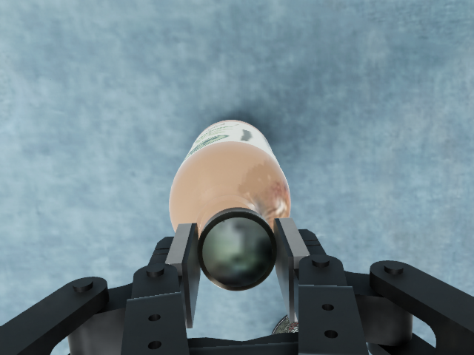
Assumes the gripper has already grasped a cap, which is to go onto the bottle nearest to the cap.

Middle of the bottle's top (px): [229, 238]
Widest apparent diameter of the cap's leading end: 75 px
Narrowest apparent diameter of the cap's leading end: 73 px
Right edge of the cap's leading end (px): [274, 244]
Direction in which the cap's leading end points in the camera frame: [0.01, -0.04, 1.00]
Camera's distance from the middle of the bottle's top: 17.5 cm
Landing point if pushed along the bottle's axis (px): [236, 236]
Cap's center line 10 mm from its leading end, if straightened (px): [236, 254]
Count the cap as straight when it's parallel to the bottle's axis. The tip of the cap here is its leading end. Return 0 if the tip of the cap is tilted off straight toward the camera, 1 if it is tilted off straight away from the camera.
1
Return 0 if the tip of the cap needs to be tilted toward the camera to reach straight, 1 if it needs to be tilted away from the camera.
0
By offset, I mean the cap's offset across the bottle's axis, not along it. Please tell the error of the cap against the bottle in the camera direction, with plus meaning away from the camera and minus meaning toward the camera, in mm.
-0.7 mm
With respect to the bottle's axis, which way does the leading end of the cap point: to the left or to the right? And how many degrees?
1 degree right
